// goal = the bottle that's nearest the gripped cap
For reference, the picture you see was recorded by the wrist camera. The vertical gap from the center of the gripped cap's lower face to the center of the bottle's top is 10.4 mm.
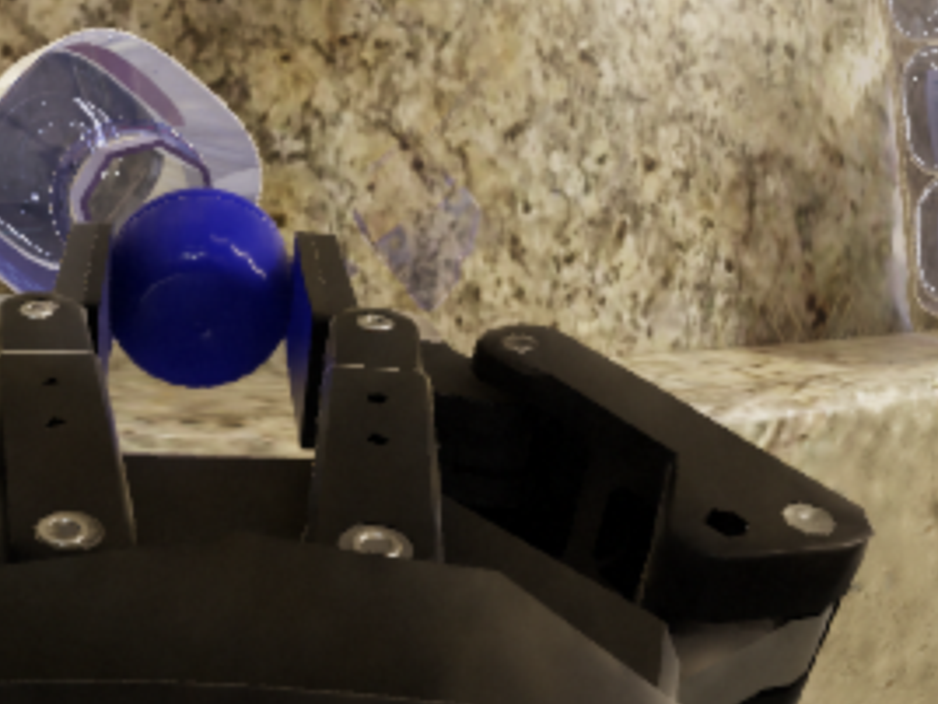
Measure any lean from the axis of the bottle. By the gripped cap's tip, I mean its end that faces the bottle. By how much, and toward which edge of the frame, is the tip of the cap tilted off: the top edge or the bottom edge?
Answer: 23° toward the top edge
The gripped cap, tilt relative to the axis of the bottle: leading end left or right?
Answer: right
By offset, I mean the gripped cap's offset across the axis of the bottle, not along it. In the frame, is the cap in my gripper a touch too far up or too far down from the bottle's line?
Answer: down
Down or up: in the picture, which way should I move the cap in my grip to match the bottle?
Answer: up
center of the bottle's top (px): (150,210)
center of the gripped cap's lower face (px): (198,260)
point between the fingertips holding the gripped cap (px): (199,285)
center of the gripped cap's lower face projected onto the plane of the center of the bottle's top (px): (186,252)
